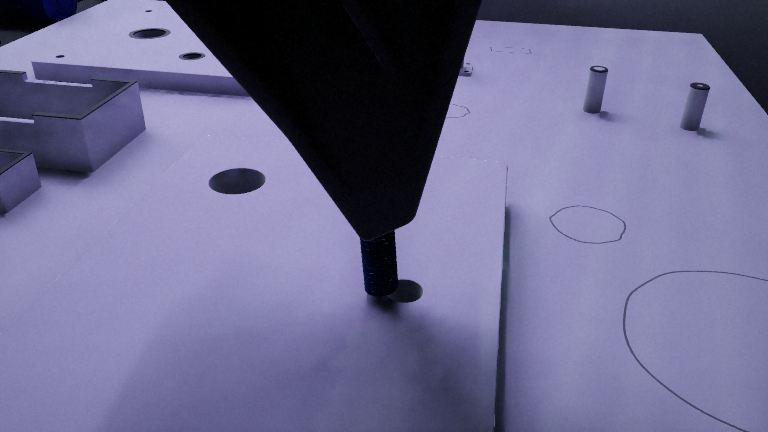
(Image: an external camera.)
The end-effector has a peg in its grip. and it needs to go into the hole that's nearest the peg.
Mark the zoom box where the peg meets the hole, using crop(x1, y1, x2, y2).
crop(310, 220, 470, 380)
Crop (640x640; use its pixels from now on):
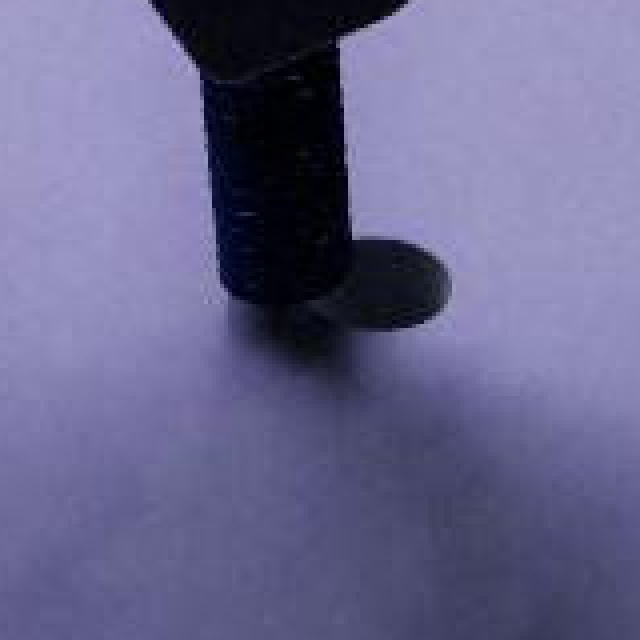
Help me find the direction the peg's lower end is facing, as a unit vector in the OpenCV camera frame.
[0.06, 0.85, 0.52]
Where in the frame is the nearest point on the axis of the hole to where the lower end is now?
[378, 248]
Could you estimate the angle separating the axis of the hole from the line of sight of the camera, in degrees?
53
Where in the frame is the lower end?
[285, 267]
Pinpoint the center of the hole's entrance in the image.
[376, 282]
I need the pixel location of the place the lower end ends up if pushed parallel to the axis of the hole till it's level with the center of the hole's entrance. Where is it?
[285, 302]
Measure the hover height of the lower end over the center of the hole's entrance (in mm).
2.5
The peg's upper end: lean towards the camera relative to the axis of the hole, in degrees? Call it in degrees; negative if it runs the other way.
1
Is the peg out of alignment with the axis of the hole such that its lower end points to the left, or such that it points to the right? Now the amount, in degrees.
4° right
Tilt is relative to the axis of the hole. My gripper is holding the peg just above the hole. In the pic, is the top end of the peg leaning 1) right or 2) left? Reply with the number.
2
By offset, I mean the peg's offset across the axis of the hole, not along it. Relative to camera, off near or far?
Near
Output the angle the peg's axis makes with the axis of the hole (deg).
5
